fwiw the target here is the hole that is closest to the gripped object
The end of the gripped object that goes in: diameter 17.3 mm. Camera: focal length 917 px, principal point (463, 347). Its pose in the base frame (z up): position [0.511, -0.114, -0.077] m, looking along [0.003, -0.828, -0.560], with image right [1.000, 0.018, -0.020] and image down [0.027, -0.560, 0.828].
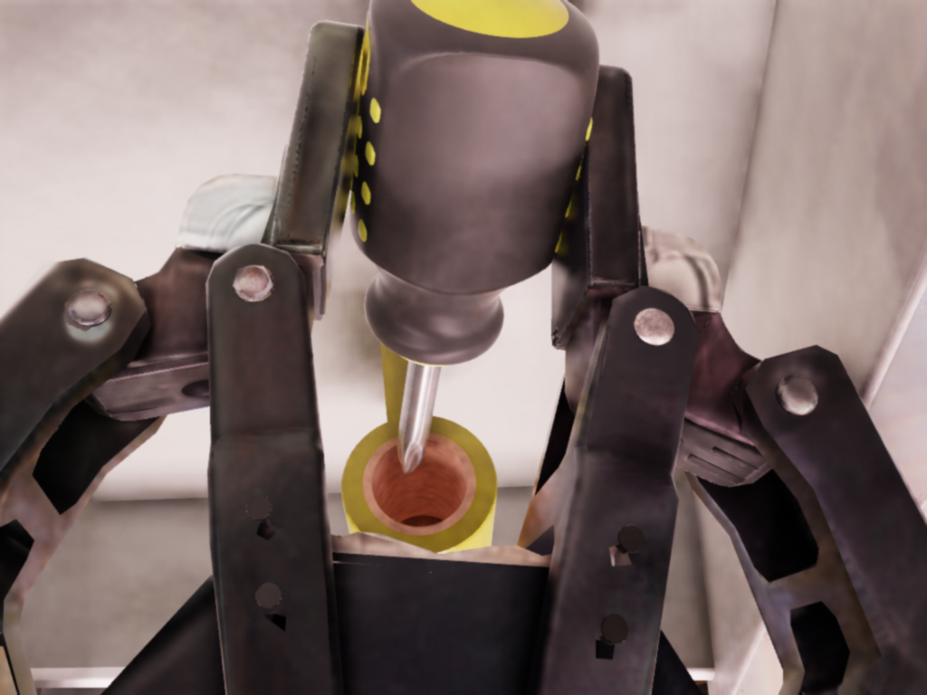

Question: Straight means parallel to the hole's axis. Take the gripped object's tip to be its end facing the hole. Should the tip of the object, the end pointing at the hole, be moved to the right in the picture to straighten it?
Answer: Yes
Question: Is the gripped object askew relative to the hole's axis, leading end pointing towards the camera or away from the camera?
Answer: towards
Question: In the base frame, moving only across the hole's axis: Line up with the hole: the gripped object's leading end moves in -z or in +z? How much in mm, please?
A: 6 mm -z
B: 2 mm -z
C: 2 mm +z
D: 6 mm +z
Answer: C
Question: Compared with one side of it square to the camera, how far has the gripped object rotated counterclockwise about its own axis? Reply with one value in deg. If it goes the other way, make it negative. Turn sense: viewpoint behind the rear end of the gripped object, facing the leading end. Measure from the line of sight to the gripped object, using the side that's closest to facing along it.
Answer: +23
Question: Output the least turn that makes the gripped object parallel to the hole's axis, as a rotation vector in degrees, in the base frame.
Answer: [13, 0, 8]
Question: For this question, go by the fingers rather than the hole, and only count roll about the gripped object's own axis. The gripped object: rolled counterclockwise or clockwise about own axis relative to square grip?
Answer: counterclockwise
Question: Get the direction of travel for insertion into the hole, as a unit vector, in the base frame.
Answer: [0.00, -1.00, 0.00]
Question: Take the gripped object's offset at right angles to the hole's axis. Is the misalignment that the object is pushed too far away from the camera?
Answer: Yes
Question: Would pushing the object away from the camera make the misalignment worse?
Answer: Yes
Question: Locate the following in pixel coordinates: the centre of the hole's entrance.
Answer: (419, 481)
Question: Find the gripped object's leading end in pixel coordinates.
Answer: (406, 471)
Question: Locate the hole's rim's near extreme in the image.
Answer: (422, 526)
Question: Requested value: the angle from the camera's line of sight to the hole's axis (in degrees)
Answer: 26 degrees
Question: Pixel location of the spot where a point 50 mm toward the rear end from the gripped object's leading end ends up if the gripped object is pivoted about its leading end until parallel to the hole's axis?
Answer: (396, 332)
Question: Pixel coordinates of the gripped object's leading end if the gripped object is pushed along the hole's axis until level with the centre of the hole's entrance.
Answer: (406, 472)
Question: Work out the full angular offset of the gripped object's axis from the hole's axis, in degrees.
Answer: 15 degrees
